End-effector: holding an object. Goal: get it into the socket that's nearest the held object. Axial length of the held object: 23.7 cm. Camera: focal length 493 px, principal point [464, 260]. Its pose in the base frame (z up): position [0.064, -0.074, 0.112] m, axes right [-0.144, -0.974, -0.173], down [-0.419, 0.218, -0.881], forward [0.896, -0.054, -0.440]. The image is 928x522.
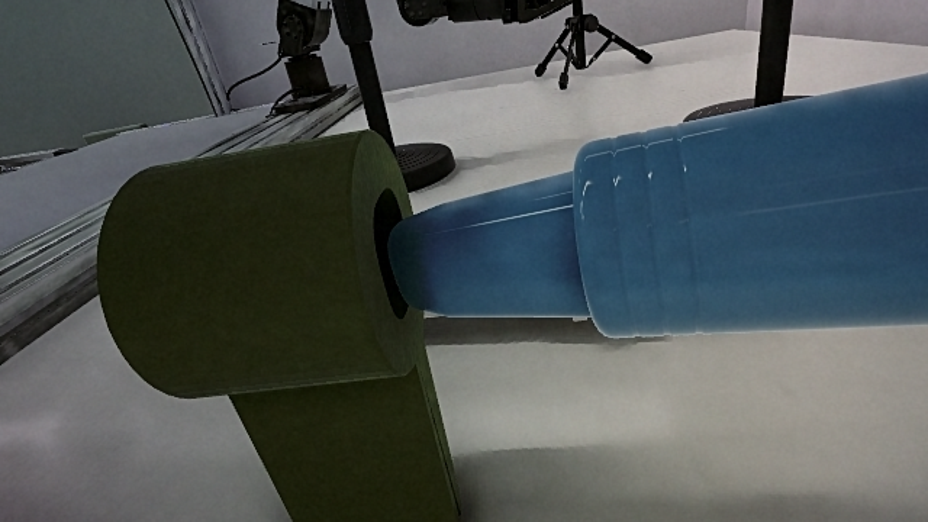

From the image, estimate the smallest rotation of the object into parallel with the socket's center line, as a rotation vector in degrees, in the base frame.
[6, -1, 14]

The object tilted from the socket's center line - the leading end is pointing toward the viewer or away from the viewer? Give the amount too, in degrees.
16° away

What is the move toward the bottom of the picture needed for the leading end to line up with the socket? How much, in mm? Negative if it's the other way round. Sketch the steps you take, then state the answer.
Leading end at [408, 263], socket at [395, 252]
Gap along the axis ≈ 2.1 mm
Pushed straight in, it lands at [398, 264]
Its miss has a component of 12.8 px toward the bottom of the picture
Scale that way ≈ 5.13 px/mm
Offset = 12.8 / 5.13 = 2.5 mm
So: -2.5

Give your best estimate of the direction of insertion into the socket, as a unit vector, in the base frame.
[0.19, 0.98, 0.00]

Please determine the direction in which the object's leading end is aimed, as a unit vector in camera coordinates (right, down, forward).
[-0.92, 0.11, 0.38]

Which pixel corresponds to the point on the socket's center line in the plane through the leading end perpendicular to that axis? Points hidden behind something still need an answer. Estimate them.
[406, 250]
